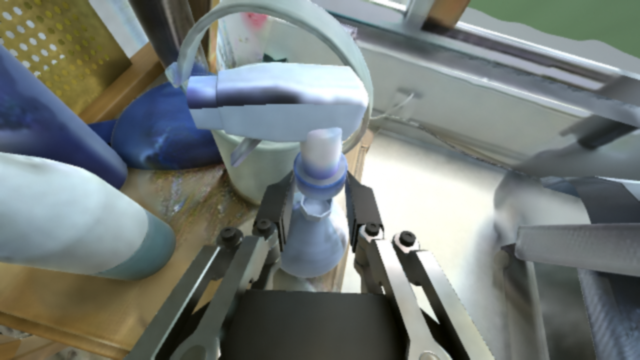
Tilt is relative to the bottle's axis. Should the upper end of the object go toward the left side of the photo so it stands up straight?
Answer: No
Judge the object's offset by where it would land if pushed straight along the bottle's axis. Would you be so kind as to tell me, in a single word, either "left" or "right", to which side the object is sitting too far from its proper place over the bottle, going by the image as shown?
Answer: left
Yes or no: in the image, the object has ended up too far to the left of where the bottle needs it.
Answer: Yes
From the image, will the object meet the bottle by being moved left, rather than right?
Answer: No
